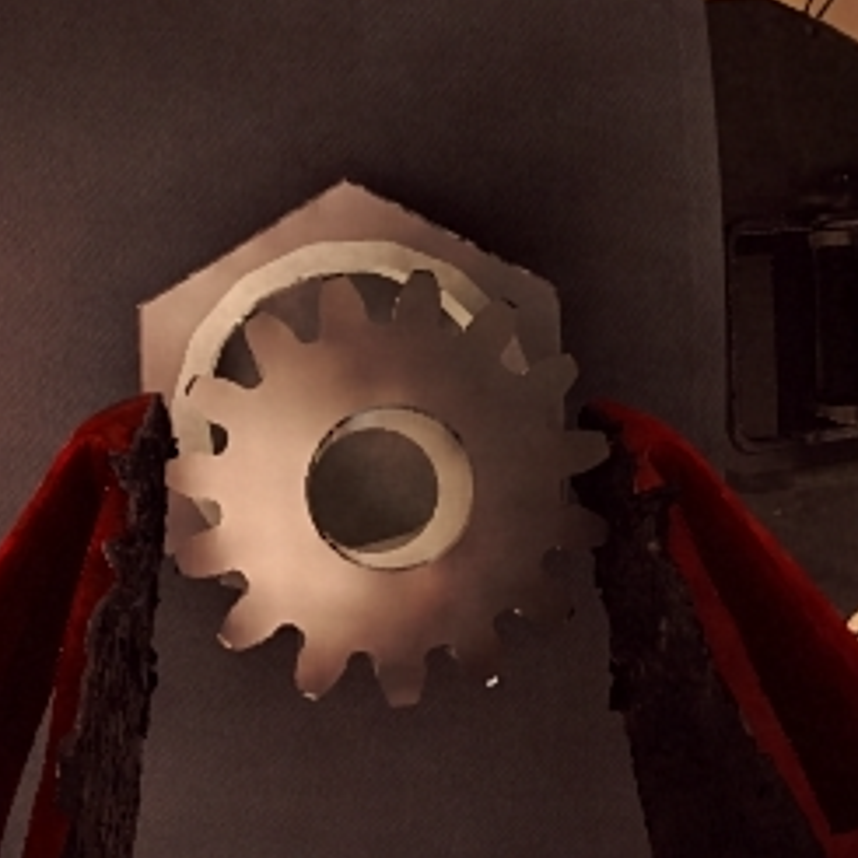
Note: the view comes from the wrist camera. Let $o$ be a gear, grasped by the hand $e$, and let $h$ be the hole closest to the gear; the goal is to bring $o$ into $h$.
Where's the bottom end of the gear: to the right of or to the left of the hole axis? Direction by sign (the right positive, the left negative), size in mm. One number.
0.5

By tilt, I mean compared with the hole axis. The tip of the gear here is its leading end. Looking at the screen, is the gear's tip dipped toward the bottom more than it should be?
Yes

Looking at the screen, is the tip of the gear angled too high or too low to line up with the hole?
Too low

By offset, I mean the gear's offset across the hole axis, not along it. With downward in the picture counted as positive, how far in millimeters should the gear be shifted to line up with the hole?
-6.4 mm

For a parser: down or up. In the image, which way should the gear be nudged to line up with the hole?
up
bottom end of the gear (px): [374, 490]
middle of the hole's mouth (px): [356, 420]
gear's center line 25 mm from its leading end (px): [392, 488]
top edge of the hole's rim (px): [356, 264]
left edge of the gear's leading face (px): [192, 490]

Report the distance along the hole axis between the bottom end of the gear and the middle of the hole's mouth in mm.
Can't tell exactly from nearly end-on: probably 14 to 28 mm. A look from the side would settle it.
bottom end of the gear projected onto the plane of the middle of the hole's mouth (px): [360, 465]
